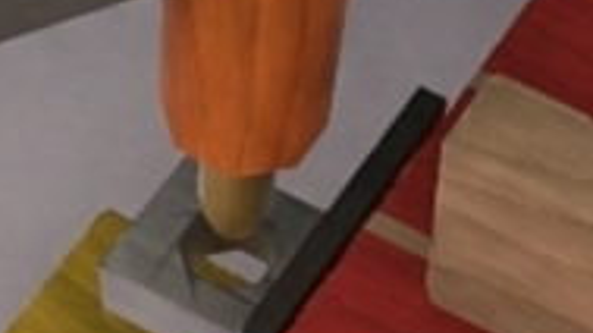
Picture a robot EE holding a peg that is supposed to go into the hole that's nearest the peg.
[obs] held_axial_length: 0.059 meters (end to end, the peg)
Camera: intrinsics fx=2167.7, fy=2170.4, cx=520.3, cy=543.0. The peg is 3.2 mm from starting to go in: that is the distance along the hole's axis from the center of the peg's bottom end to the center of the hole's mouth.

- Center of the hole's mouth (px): (231, 246)
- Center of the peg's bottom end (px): (232, 226)
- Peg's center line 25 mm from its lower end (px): (251, 36)
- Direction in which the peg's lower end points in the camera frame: [-0.17, 0.47, 0.87]
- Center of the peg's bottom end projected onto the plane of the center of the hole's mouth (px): (232, 247)
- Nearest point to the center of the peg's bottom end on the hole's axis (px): (230, 224)
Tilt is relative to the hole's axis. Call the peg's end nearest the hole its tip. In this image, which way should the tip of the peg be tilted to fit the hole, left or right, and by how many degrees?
Right, 4 degrees
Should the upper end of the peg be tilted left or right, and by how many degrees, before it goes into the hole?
Left, 4 degrees
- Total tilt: 4°
